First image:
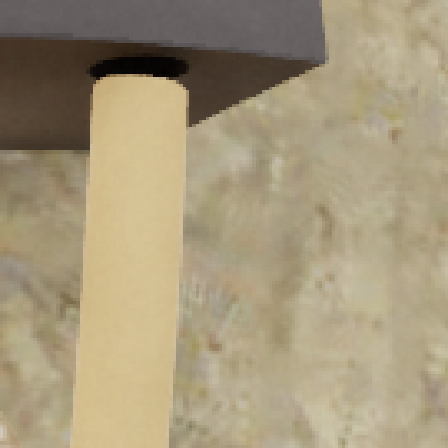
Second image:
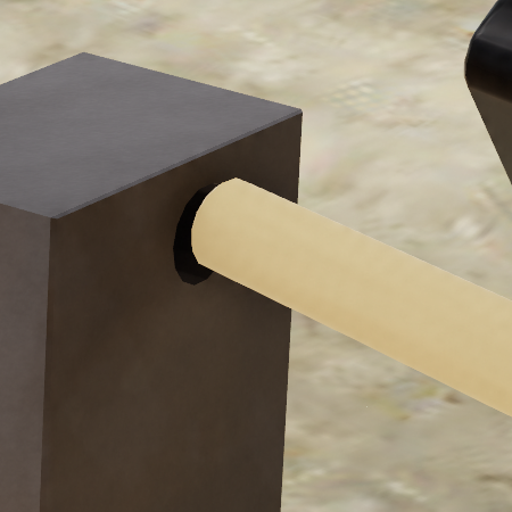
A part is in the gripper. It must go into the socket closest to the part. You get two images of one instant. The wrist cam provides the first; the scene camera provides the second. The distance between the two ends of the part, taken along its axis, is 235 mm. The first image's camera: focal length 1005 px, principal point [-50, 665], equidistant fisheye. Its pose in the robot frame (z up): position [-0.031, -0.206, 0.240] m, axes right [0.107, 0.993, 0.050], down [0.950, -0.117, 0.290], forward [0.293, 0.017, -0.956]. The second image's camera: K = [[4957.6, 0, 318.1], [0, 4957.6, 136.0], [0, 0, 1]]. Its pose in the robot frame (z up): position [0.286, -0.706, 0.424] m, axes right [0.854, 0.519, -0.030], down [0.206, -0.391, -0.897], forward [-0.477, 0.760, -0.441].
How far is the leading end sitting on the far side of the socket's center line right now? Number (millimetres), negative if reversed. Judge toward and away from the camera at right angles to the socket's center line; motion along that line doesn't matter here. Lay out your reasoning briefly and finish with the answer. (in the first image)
The first image: leading end at [139, 81], socket at [139, 69]
The second image: leading end at [215, 219], socket at [203, 233]
Let g be the gap along the axis, d the offset away from the first image's camera, and s the offset to the right in the first image
s ≈ -0.1 mm
In the first image it looks 1.8 mm out along the axis: 0.96 g + 0.28 d = 1.8
In the second image it looks -2.5 mm across the axis (down is positive): 0.68 d - 0.73 s = -2.5
Solving: g = 3.0 mm, d = -3.8 mm
So: -3.8

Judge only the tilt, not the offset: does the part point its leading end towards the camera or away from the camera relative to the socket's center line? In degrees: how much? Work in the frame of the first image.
5 degrees towards

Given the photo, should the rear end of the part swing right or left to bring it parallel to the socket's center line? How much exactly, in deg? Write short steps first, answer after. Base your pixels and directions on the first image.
Leading end at [139, 81]
30 mm back along its center line: [138, 277]
If it were straight, that would be at [154, 276]
The difference has a component of 16.4 px left
At about 6.74 px/mm, that's 16.4 / 6.74 = 2.4 mm
Its rear end leans asin(2.4 / 30) = 5° that way, so its leading end points right
So: 5 degrees right
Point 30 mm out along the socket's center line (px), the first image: [153, 259]
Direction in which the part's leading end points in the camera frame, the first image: [-0.01, -0.92, -0.39]
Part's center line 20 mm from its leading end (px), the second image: [324, 266]
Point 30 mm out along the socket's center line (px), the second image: [375, 281]
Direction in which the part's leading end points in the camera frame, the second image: [-0.80, -0.33, 0.50]
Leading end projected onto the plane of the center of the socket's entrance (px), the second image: [199, 214]
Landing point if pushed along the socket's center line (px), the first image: [138, 62]

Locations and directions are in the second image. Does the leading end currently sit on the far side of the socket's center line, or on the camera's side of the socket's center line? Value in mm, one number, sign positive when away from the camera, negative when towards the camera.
-2.7

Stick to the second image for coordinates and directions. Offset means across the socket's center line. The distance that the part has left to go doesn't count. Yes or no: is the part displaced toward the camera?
Yes
